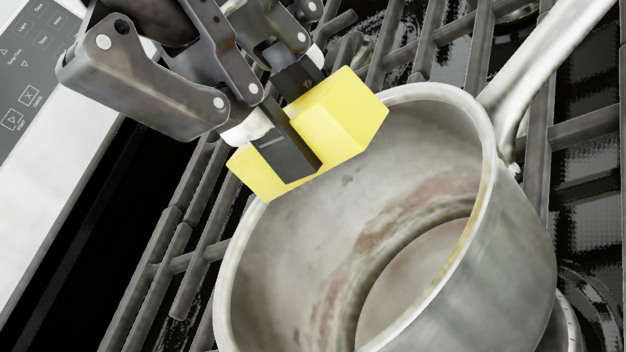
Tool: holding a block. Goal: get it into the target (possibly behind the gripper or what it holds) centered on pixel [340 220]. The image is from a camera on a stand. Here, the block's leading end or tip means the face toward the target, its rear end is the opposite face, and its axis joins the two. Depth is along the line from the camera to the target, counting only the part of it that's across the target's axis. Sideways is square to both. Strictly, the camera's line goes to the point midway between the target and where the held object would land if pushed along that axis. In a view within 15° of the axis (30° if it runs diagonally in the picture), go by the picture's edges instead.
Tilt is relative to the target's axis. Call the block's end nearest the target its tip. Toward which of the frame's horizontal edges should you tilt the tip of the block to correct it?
Toward the top edge
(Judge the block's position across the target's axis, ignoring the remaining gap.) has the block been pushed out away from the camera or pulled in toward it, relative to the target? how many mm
pushed out away from the camera, 22.6 mm
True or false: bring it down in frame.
True
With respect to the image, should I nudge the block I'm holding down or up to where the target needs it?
down
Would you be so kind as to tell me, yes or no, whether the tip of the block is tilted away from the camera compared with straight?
No
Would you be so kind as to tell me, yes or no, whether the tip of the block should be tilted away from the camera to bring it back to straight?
Yes
